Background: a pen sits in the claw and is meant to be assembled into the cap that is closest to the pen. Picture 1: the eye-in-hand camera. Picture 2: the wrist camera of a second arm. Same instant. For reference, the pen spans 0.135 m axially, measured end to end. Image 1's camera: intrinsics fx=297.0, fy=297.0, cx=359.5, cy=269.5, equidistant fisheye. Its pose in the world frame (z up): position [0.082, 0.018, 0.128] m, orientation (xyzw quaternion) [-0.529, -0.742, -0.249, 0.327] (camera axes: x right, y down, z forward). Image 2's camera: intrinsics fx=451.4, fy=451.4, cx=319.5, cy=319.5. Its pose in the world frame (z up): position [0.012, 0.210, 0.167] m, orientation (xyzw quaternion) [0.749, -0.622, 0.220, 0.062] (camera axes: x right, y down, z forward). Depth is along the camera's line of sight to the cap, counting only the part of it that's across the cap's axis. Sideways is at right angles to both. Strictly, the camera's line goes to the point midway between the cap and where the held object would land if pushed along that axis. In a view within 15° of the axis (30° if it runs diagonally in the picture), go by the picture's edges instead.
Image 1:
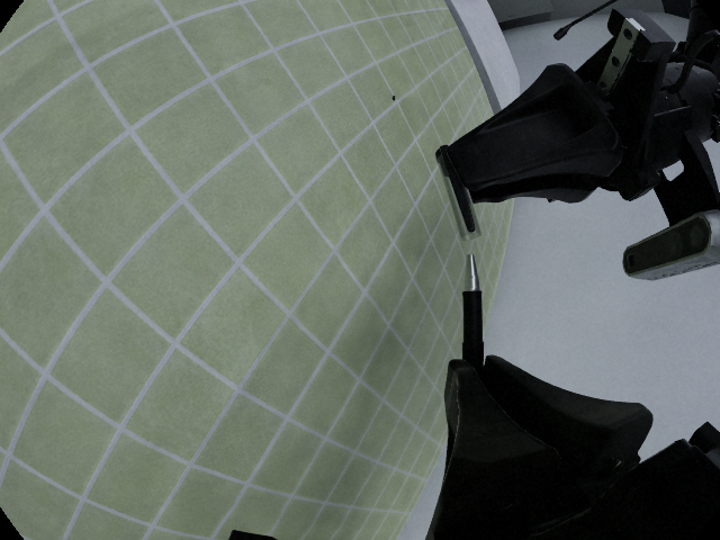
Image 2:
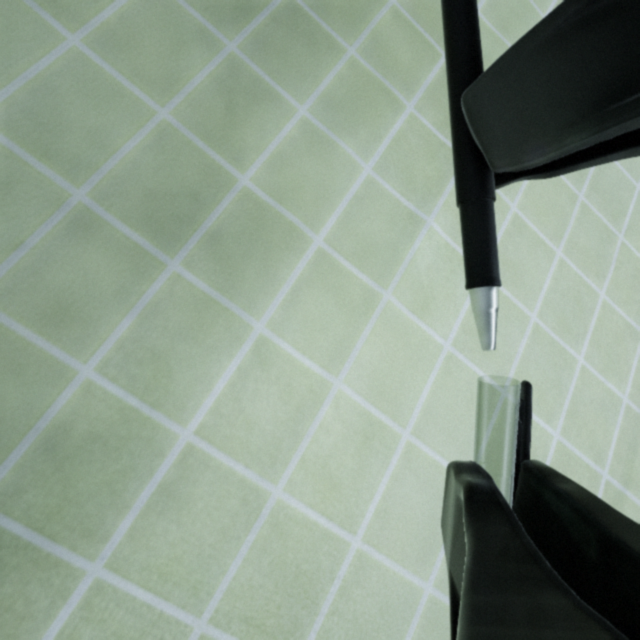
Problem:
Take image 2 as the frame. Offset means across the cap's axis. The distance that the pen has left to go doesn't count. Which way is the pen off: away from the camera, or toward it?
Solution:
away
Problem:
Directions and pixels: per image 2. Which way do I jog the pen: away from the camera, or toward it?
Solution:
toward
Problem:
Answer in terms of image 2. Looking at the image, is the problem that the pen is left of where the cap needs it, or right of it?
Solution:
It's left of it.
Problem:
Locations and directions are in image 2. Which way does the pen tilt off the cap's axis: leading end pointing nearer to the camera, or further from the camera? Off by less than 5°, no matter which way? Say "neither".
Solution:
Nearer
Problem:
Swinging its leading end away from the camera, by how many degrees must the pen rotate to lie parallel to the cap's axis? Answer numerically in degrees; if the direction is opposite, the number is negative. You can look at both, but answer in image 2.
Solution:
8
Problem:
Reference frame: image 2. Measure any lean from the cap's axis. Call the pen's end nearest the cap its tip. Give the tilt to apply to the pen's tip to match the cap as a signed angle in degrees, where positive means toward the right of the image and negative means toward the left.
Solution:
-8°
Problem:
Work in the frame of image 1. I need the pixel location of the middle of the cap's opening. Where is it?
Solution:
(471, 236)
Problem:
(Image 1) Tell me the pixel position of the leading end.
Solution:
(470, 254)
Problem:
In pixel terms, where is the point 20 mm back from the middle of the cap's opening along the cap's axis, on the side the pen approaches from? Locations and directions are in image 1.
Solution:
(483, 283)
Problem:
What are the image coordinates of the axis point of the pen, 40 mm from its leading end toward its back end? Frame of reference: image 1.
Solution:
(472, 349)
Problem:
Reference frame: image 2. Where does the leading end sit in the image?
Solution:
(488, 350)
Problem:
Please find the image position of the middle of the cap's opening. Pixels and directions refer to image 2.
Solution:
(498, 380)
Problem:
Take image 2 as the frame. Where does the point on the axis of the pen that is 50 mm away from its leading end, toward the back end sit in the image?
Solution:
(471, 151)
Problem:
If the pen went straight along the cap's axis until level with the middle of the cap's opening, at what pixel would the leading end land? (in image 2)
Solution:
(487, 377)
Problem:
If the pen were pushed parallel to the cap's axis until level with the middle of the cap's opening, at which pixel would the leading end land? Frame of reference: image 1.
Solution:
(465, 239)
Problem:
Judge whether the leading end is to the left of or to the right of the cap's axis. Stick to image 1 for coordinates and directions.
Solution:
Left
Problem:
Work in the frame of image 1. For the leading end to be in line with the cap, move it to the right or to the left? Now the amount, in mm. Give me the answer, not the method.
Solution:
Right, 2.6 mm
